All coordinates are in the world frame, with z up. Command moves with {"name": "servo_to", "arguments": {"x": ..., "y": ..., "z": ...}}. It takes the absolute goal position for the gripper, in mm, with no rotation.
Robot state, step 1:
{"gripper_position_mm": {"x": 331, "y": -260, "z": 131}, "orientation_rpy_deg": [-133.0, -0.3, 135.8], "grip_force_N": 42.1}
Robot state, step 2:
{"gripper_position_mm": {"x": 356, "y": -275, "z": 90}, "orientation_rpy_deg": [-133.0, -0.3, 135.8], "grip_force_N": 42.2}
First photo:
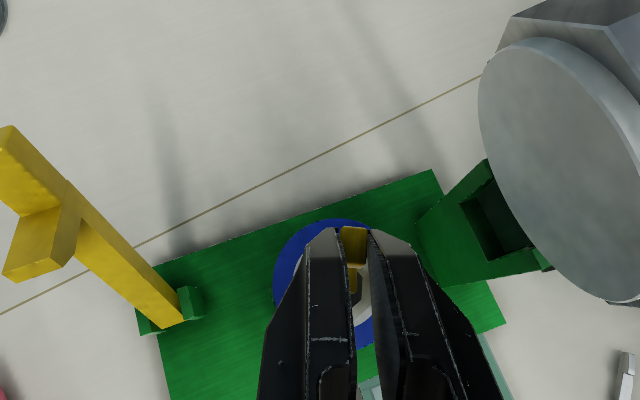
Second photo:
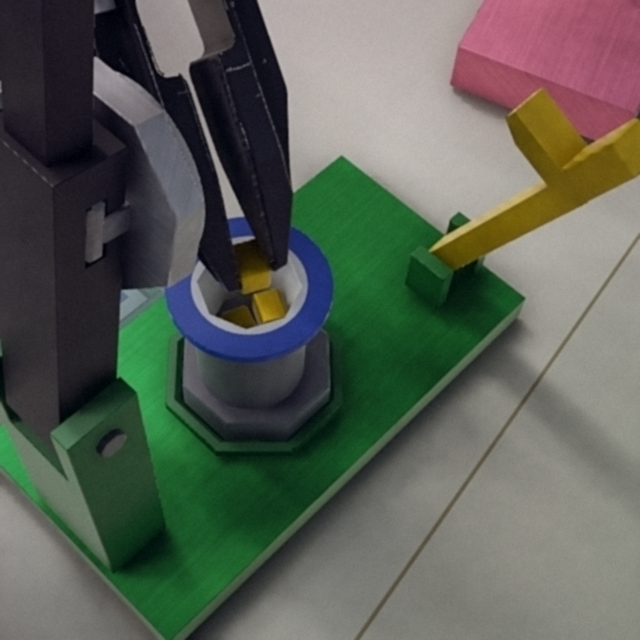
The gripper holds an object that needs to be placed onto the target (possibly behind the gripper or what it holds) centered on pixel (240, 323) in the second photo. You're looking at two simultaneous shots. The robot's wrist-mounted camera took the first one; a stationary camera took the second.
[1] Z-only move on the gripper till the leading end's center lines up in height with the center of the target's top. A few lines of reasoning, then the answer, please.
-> Now at {"x": 356, "y": -275, "z": 90}
Move by {"x": 0, "y": 0, "z": -32}
x: 356 + 0 = 356
y: -275 + 0 = -275
z: 90 - 32 = 58
Final answer: {"name": "servo_to", "arguments": {"x": 356, "y": -275, "z": 58}}
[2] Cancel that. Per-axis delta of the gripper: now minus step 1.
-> {"x": 25, "y": -15, "z": -41}
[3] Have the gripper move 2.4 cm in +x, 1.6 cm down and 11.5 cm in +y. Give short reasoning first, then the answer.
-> Now at {"x": 356, "y": -275, "z": 90}
Move by {"x": 24, "y": 115, "z": -16}
x: 356 + 24 = 380
y: -275 + 115 = -160
z: 90 - 16 = 74
Final answer: {"name": "servo_to", "arguments": {"x": 380, "y": -160, "z": 74}}
